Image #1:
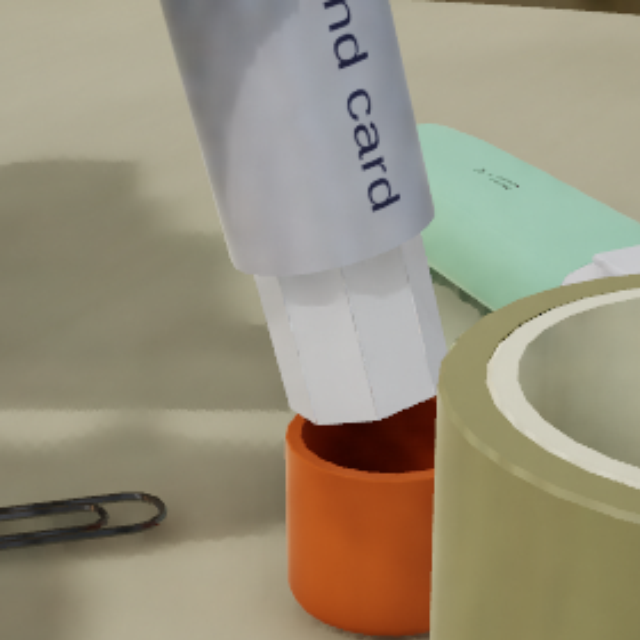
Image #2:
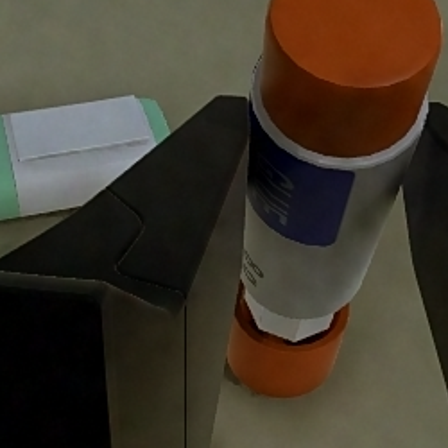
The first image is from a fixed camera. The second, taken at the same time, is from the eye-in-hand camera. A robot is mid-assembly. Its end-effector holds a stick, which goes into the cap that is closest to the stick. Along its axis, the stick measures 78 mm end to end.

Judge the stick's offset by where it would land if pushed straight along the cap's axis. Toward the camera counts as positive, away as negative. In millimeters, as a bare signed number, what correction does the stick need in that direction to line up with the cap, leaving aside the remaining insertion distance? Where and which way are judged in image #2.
-2.0

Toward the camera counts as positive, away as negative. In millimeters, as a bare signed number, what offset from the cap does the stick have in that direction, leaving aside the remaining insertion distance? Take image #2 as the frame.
2.0

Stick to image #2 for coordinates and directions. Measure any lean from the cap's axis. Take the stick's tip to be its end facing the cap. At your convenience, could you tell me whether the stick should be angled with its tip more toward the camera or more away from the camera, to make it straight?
Toward

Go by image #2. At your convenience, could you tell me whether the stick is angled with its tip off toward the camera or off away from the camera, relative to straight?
Away
